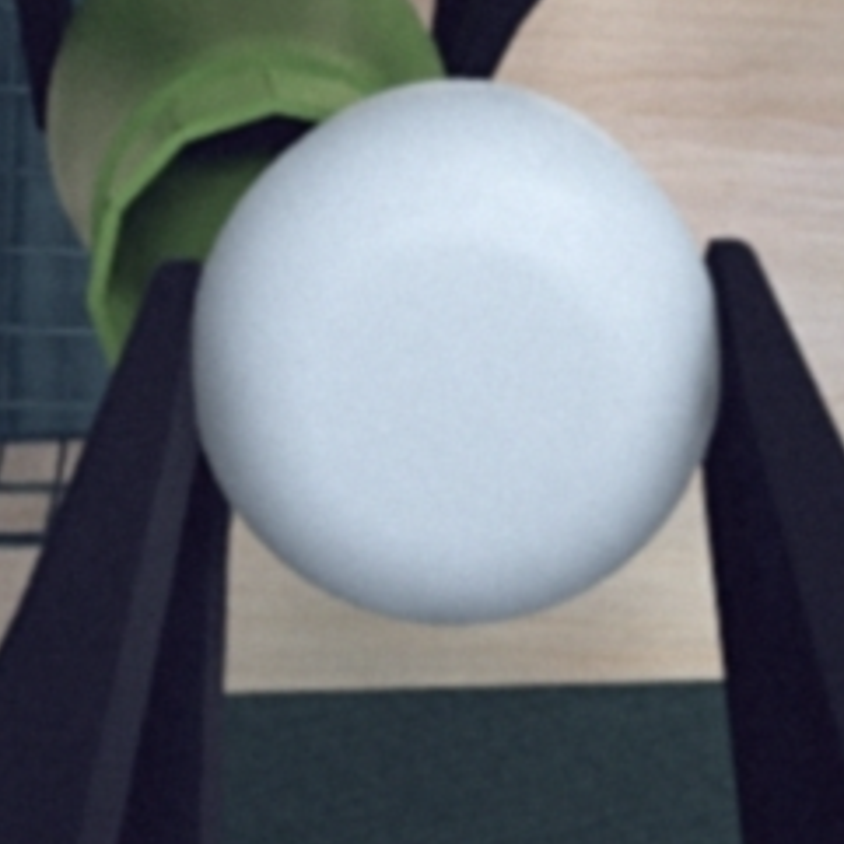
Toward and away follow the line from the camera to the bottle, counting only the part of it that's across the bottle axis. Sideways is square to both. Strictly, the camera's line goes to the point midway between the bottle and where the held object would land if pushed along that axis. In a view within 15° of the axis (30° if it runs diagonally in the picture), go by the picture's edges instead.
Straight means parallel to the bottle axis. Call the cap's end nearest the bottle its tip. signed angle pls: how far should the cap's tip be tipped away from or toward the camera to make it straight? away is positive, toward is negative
-8°

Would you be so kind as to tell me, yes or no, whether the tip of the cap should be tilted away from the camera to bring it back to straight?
No

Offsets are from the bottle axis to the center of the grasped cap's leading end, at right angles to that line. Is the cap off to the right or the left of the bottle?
It's off to the right.

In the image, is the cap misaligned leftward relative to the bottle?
No

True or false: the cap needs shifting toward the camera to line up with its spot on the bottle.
True

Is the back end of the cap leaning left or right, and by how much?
Left, 8°

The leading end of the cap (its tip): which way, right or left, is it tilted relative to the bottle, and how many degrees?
Right, 8°

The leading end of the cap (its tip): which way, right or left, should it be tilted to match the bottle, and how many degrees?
Left, 8°
